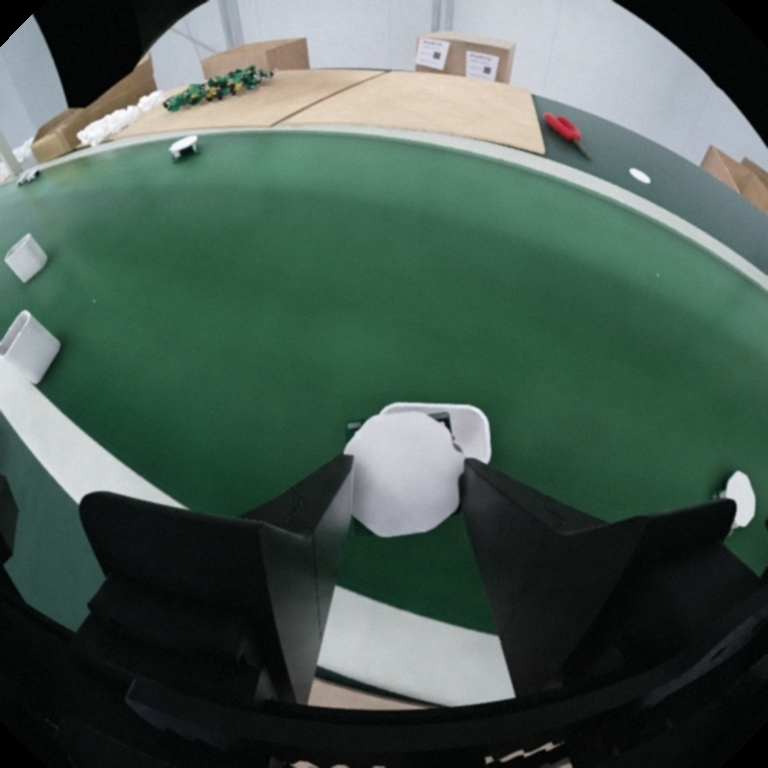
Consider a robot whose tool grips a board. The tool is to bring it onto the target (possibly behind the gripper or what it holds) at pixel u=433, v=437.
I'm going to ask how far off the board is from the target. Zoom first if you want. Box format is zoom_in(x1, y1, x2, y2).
zoom_in(250, 330, 600, 680)
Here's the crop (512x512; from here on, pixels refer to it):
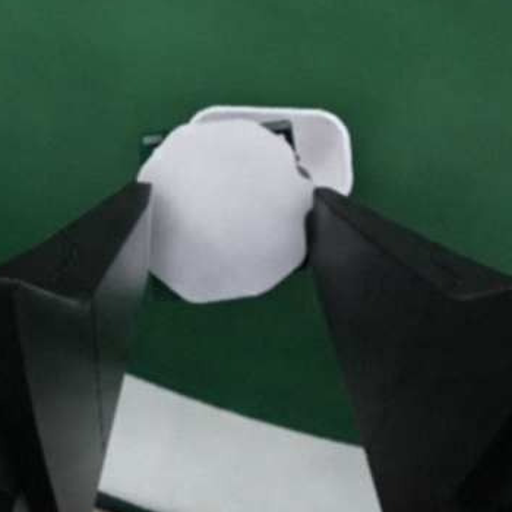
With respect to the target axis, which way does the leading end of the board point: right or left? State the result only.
Left
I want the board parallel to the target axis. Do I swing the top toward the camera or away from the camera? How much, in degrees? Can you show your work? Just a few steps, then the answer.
Leading end at (224, 208)
10 mm back along its center line: (230, 208)
If it were straight, that would be at (226, 198)
The difference has a component of 8.5 px toward the camera
At about 4.68 px/mm, that's 8.5 / 4.68 = 1.8 mm
Its top leans asin(1.8 / 10) = 10° that way, so its leading end points away from the camera
Answer: Away, 10 degrees
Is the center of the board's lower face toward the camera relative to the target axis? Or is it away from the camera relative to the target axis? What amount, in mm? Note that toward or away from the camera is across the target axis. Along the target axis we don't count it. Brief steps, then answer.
Leading end at (224, 208), target at (269, 157)
Gap along the axis ≈ 7.4 mm
Pushed straight on, it lands at (223, 215)
Its miss has a component of 69.3 px toward the camera
Scale that way ≈ 3.93 px/mm
Offset = 69.3 / 3.93 = 17.6 mm
Answer: Toward, 17.6 mm
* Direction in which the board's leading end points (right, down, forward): [-0.07, 0.25, 0.96]
